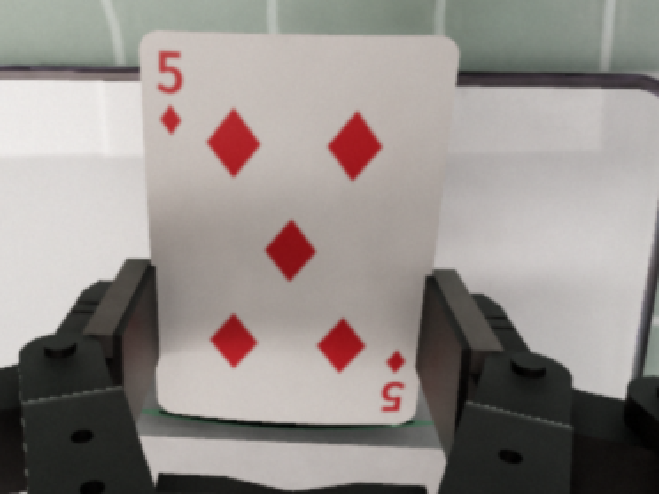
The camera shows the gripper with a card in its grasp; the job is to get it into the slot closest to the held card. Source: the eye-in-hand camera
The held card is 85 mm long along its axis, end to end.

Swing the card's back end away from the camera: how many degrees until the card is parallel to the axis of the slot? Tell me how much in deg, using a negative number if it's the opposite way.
9
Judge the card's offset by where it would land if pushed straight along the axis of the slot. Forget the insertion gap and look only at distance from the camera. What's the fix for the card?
Move it away from the camera.
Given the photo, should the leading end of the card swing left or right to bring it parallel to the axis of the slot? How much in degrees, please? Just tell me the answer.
0 deg
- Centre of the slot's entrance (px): (285, 422)
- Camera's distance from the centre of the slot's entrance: 17.7 cm
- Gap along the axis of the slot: 4.9 mm
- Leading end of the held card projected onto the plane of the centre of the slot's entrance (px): (284, 439)
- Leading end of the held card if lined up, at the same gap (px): (285, 403)
